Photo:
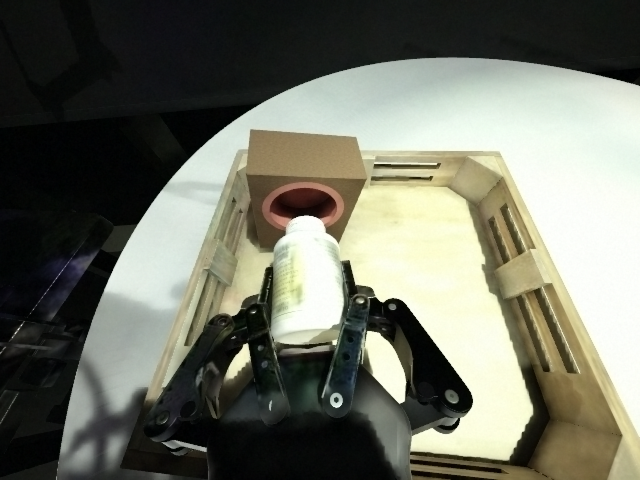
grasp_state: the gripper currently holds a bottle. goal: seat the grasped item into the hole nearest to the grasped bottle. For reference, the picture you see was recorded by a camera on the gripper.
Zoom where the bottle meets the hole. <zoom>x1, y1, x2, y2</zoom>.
<zoom>140, 130, 410, 400</zoom>
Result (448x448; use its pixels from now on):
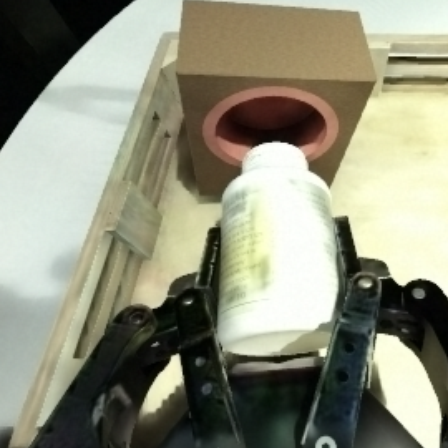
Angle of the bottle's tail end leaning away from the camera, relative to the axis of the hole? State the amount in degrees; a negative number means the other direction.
-5
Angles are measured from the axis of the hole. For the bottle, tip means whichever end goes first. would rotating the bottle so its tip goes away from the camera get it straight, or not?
no
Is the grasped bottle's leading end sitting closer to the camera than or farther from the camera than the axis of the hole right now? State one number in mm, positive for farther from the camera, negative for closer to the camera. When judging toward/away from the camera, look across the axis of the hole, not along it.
21.6
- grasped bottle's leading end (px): x=274, y=162
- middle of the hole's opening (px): x=271, y=135
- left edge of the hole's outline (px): x=215, y=138
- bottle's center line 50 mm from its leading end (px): x=279, y=244
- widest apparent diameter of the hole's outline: 112 px
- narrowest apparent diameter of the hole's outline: 69 px
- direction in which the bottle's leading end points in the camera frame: [-0.08, -0.82, 0.57]
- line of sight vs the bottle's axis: 52 degrees
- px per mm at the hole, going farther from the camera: 1.2
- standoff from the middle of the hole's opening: 2.5 mm
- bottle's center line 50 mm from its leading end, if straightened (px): x=280, y=247
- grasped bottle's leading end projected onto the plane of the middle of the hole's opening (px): x=274, y=158
